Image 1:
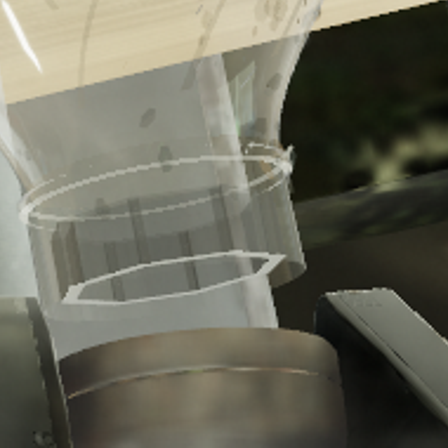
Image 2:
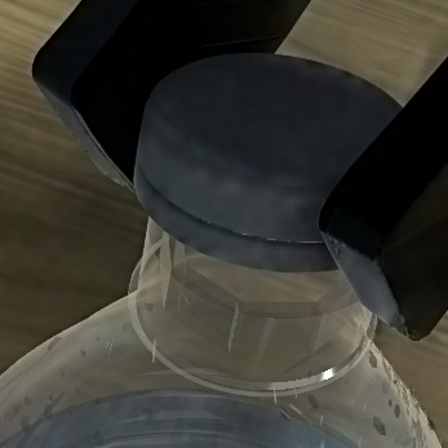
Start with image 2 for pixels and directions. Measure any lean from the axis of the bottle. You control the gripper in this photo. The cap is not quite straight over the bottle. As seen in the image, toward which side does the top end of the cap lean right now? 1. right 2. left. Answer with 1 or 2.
2
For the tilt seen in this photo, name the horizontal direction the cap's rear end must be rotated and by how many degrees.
Right, 2°
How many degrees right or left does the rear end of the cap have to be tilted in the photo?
2° right.
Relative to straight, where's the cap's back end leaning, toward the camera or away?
It's leaning away from the camera.
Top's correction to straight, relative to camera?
7° toward the camera.
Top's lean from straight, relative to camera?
7° away from the camera.
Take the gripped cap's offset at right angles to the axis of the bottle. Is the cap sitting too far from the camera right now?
No
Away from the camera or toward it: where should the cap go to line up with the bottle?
Away from it
